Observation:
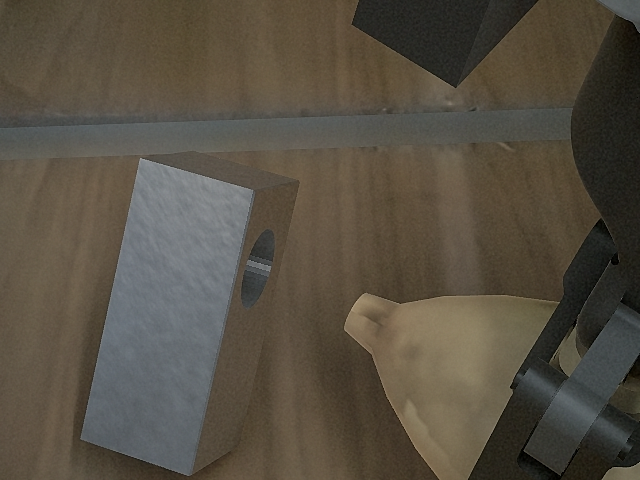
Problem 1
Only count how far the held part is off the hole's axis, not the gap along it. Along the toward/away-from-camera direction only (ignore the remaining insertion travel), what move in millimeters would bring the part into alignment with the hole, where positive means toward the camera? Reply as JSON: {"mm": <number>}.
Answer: {"mm": -1.5}
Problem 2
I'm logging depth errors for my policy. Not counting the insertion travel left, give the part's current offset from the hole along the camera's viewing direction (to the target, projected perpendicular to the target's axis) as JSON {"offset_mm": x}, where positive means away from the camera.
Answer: {"offset_mm": -1.5}
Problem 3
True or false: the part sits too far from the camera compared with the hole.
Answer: False
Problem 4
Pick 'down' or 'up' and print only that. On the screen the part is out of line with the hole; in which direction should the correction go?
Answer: up
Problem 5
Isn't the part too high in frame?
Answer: No
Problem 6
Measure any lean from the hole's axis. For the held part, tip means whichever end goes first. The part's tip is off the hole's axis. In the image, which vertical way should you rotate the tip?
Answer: Down
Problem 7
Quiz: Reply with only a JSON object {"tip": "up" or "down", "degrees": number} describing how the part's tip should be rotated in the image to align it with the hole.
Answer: {"tip": "down", "degrees": 13}
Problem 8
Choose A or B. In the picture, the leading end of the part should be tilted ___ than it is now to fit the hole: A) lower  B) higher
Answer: A
